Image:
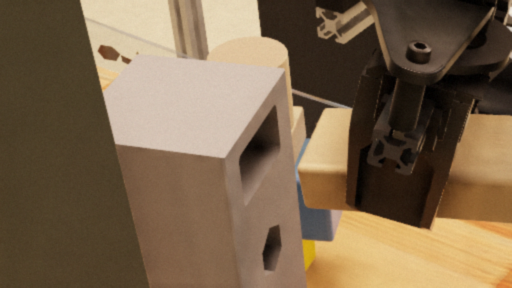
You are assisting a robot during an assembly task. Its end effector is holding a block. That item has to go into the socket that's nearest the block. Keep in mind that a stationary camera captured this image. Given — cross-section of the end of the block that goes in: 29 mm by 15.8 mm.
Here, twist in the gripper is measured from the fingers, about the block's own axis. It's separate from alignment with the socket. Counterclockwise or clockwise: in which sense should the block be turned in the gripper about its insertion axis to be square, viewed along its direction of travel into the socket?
Clockwise

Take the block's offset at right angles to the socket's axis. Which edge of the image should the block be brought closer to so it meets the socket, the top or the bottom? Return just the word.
bottom

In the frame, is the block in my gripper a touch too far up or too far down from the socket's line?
up

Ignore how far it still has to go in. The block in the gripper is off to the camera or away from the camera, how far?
To the camera, 1.5 mm.

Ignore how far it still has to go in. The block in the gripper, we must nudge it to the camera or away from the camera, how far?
Away from the camera, 1.5 mm.

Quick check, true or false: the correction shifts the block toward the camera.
False

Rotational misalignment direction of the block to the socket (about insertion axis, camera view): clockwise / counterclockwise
counterclockwise

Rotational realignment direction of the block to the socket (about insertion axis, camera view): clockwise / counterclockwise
clockwise

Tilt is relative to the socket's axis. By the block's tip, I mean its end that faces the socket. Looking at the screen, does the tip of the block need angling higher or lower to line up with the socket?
Higher

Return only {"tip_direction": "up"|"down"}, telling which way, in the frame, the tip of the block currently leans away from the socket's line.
{"tip_direction": "down"}
